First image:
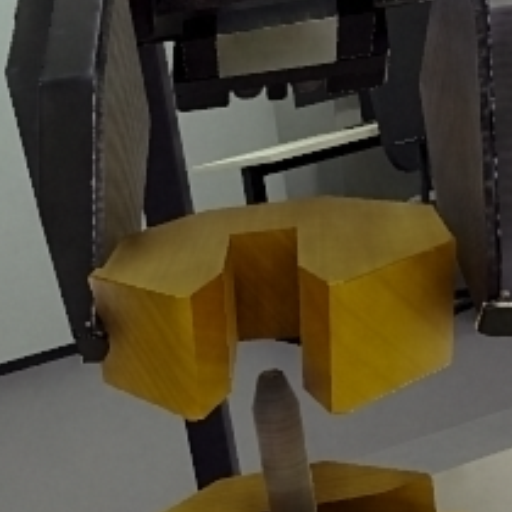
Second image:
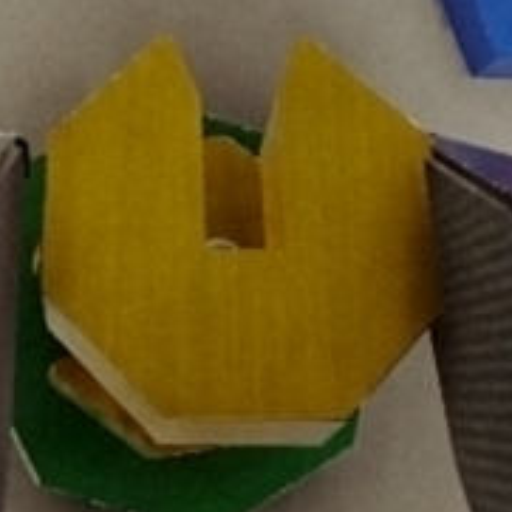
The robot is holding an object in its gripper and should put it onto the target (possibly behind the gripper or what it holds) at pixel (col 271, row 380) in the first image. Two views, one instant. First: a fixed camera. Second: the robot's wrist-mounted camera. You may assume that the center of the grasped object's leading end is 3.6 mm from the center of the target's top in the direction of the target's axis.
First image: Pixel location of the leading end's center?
[268, 350]
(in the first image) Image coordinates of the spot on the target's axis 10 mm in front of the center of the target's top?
[257, 296]
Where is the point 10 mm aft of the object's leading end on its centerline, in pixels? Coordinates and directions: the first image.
[264, 265]
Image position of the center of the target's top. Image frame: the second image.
[225, 260]
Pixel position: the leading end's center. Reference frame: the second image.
[230, 255]
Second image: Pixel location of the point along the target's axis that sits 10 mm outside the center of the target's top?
[246, 241]
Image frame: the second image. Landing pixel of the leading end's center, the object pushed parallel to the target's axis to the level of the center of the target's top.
[223, 262]
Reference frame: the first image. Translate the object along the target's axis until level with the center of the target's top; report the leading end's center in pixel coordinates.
[273, 379]
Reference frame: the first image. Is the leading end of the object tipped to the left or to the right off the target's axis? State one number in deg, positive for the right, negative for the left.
-5.4
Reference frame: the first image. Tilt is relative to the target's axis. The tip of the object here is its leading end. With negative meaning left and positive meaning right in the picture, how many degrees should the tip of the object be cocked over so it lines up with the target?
5.4°
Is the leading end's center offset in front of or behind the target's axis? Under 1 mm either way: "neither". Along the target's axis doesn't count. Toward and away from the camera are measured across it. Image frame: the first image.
neither
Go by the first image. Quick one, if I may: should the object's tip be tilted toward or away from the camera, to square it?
Toward
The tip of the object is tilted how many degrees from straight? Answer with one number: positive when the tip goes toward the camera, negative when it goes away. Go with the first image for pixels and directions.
-7.7°
